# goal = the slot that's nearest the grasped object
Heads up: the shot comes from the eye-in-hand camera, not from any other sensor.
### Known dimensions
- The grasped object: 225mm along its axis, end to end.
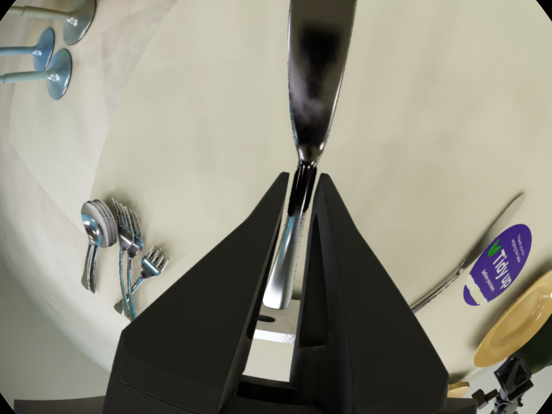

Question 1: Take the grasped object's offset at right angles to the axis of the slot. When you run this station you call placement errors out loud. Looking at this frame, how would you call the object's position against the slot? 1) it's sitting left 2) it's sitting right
2
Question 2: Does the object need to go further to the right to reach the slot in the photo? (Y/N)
N
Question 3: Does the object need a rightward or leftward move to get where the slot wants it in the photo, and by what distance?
Leftward, 6 mm
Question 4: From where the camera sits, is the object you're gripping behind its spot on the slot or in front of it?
In front
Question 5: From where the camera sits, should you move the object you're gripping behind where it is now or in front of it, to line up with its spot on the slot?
Behind
